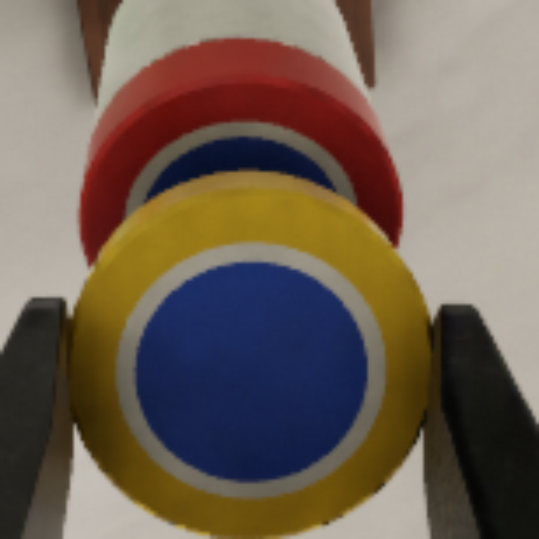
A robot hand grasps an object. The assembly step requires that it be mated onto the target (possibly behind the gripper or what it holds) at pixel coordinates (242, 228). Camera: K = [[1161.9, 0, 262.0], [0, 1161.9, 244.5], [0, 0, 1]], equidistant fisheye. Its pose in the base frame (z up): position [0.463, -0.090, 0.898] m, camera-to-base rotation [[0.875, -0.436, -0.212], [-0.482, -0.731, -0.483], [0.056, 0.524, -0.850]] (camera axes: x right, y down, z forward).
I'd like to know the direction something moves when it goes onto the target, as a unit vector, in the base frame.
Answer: [0.00, 0.00, -1.00]
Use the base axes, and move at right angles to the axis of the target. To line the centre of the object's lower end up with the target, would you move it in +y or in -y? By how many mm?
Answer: +y, 6.8 mm
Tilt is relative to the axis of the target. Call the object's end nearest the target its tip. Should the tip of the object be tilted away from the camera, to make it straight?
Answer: No
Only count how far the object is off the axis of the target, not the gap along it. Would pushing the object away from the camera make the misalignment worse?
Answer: Yes
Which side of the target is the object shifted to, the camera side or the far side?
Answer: The far side, 7.7 mm.
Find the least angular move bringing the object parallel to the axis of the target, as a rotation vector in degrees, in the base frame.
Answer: [17, -9, 0]
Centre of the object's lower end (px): [247, 339]
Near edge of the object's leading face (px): [233, 170]
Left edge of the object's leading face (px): [77, 353]
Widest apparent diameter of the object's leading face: 341 px
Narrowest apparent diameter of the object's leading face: 324 px
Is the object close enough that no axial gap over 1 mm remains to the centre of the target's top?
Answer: No
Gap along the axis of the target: 12.8 mm
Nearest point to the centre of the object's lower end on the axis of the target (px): [246, 285]
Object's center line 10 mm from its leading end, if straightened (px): [251, 393]
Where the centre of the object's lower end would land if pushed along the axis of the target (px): [243, 280]
